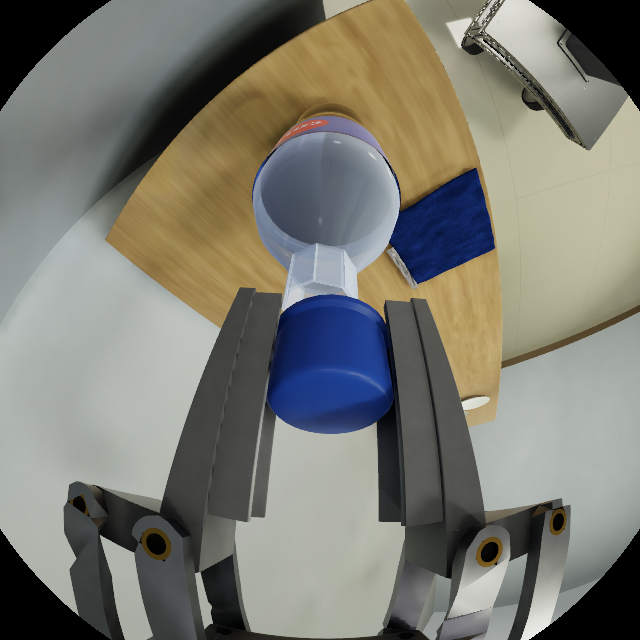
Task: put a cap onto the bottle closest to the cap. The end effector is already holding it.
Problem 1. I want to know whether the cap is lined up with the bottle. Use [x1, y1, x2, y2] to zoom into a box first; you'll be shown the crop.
[250, 170, 520, 440]
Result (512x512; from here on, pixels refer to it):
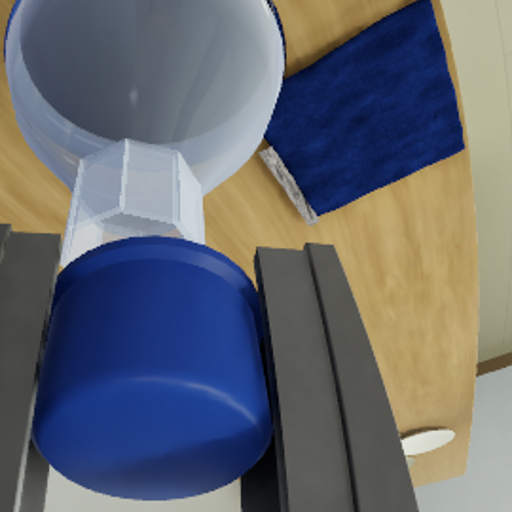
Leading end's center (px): (152, 325)
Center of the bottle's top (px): (130, 259)
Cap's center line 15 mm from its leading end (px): (151, 405)
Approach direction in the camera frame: [0.05, -0.80, 0.60]
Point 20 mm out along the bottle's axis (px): (124, 352)
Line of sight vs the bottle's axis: 50°
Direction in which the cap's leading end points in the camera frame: [0.04, -0.65, 0.76]
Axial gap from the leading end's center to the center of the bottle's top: 18.9 mm
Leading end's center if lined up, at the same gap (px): (124, 346)
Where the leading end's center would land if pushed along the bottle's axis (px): (155, 235)
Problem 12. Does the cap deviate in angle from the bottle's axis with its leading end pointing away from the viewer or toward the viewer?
Away
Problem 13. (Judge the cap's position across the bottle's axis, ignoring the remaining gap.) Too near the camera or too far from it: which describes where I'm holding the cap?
Too near the camera.
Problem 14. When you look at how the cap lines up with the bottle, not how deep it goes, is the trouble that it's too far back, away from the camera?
No
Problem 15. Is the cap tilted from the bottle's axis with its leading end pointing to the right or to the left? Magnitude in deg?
0°
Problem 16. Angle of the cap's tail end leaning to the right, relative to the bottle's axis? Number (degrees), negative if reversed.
0
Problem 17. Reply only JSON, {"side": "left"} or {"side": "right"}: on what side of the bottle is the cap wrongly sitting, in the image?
{"side": "right"}
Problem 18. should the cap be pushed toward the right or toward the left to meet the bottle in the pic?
toward the left
